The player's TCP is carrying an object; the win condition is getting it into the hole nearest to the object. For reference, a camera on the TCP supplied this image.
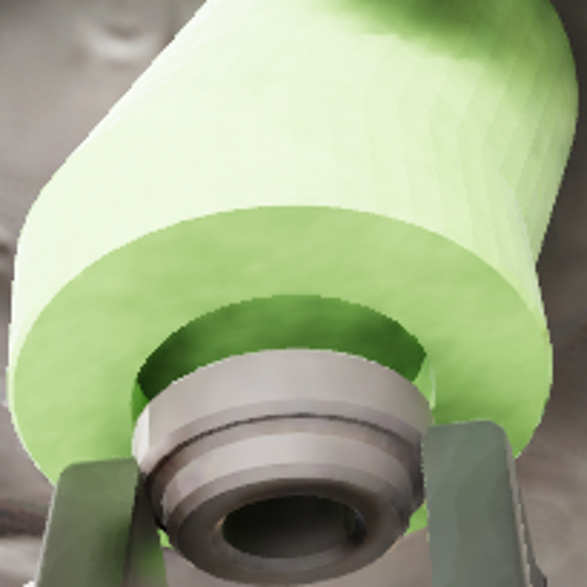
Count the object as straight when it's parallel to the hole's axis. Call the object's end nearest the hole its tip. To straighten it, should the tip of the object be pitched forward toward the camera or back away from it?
The tip should be pitched back away from the camera.
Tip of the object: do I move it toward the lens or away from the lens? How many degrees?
Away from the lens, 8°
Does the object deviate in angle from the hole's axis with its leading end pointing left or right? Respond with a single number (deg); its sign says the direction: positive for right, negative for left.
1
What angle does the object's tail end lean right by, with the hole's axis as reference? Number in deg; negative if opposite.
-1
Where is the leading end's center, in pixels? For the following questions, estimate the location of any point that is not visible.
(283, 430)
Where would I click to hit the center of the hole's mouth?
(283, 404)
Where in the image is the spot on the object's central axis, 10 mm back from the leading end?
(289, 535)
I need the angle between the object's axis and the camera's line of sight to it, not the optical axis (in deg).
58 deg
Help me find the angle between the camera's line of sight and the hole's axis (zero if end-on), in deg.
49 deg
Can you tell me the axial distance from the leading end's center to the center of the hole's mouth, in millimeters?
2 mm
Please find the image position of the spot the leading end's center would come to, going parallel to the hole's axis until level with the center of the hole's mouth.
(282, 408)
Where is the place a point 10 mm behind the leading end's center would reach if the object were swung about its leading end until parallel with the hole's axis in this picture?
(290, 525)
